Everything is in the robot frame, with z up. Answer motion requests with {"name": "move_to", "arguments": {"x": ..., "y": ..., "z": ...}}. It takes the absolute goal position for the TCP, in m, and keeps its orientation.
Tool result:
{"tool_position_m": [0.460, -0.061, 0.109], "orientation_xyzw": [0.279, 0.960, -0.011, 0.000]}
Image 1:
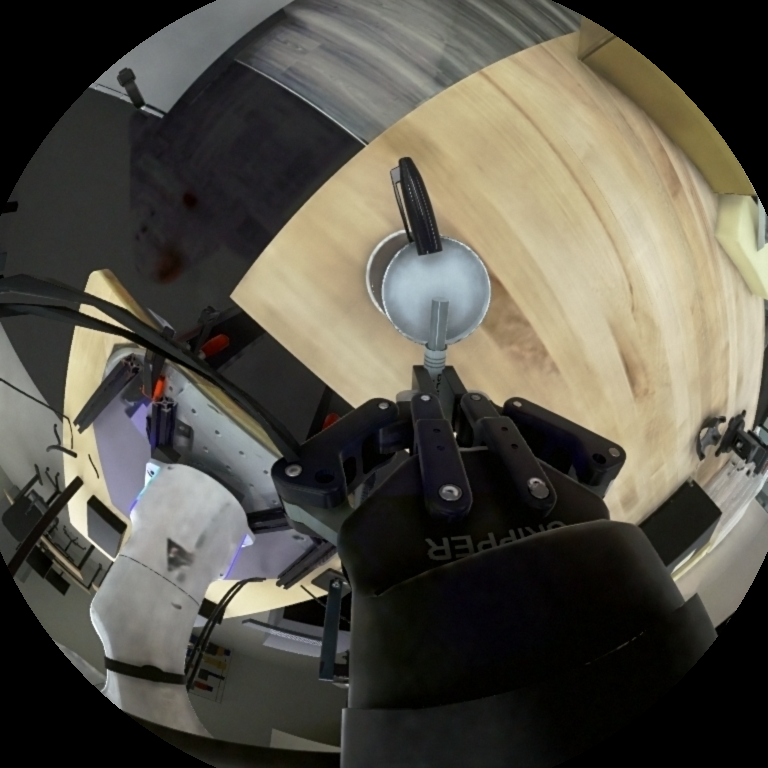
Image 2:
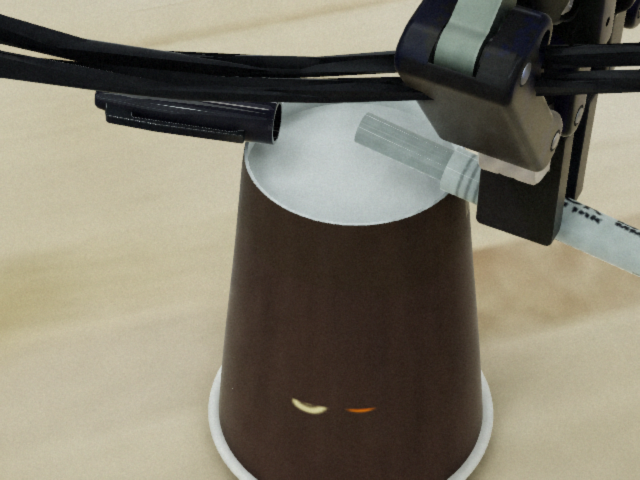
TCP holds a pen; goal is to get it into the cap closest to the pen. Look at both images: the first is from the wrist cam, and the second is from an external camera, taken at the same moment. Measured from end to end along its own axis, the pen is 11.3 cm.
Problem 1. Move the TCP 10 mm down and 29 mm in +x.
{"name": "move_to", "arguments": {"x": 0.489, "y": -0.061, "z": 0.099}}

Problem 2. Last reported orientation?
[0.279, 0.960, -0.011, 0.000]
